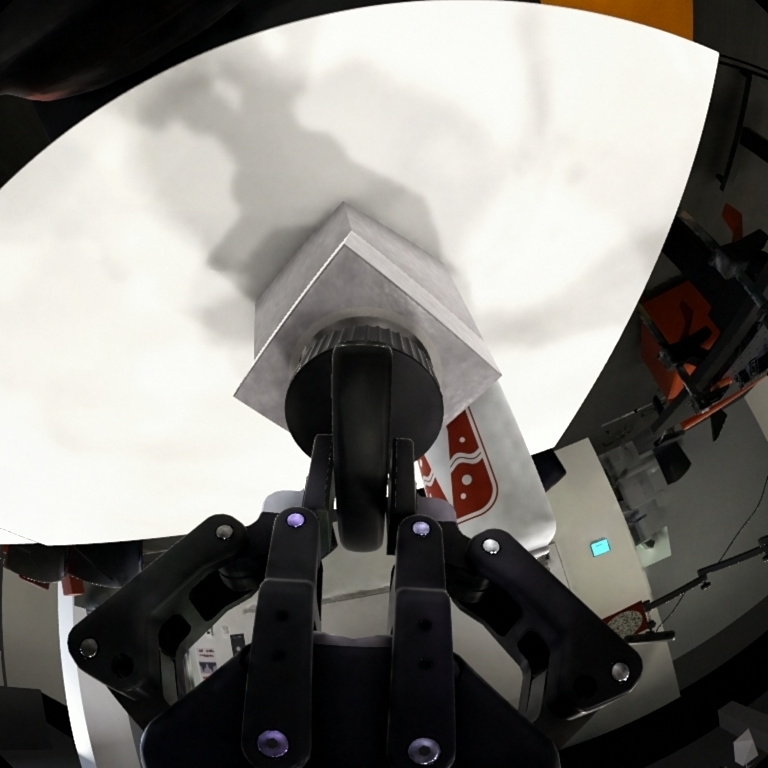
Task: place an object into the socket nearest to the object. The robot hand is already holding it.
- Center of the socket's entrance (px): (365, 380)
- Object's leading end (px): (365, 392)
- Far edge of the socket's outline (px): (361, 433)
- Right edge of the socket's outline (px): (432, 385)
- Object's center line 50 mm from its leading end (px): (361, 461)
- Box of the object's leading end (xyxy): [294, 324, 435, 447]
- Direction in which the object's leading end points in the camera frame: [-0.02, -0.48, 0.88]
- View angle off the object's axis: 30°
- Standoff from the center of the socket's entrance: 19 mm
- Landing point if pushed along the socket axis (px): (366, 372)
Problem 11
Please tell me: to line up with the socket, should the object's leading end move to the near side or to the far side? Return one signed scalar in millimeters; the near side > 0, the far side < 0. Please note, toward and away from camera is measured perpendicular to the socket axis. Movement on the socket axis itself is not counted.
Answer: -5
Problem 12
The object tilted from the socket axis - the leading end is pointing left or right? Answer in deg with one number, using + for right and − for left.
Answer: -1
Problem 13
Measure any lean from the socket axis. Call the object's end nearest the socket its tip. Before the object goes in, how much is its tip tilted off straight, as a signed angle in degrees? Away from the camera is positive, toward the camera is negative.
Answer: +3°
